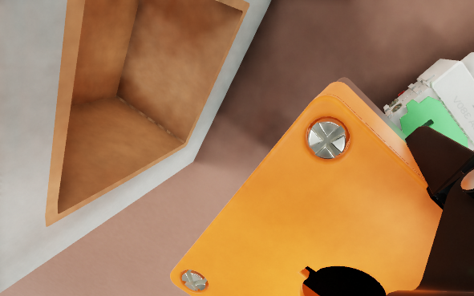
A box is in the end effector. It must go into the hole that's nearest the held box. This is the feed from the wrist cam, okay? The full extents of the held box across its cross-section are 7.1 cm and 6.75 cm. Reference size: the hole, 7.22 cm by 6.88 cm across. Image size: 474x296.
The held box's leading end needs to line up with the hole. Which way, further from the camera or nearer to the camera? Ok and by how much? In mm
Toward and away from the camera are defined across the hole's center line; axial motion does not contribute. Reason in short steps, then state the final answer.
Leading end at (266, 159), hole at (161, 99)
Gap along the axis ≈ 42.3 mm
Pushed straight in, it lands at (157, 81)
Its miss has a component of 14.0 px nearer to the camera
Scale that way ≈ 1.57 px/mm
Offset = 14.0 / 1.57 = 8.9 mm
So: Further, 8.9 mm

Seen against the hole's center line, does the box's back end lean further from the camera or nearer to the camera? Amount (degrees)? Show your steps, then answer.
Leading end at (266, 159)
50 mm back along its center line: (368, 245)
If it were straight, that would be at (377, 237)
The difference has a component of 1.9 px further from the camera
At about 1.24 px/mm, that's 1.9 / 1.24 = 1.5 mm
Its back end leans asin(1.5 / 50) = 2° that way, so its leading end points nearer to the camera
So: Further, 2°

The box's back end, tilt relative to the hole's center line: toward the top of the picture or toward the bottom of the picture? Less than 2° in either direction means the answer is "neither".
Down

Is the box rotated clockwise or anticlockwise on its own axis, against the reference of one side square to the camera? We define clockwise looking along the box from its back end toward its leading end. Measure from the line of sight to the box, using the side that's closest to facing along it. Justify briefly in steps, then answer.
Across its leading end, its midline runs from (218, 217) to (335, 77)
Square to the camera, that would run from (202, 235) to (331, 83)
So it's rolled about 28° anticlockwise
So: Anticlockwise

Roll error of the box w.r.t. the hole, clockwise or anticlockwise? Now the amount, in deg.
Clockwise, 1°

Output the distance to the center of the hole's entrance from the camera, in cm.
11.0 cm

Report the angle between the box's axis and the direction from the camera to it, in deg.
89°

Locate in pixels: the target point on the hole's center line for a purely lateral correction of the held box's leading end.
(261, 169)

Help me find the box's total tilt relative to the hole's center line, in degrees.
5°
